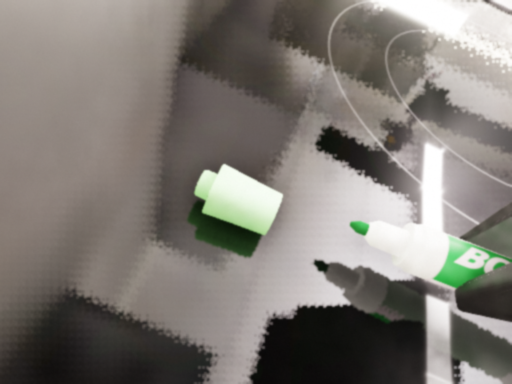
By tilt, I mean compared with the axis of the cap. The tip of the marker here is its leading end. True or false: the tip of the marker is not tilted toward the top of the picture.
True
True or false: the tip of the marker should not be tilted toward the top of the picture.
False
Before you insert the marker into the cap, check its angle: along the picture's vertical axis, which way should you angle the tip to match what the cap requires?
Up
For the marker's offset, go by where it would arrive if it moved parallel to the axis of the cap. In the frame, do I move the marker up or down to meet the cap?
down
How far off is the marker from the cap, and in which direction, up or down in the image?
8.1 mm up
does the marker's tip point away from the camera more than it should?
yes
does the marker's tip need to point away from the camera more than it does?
no
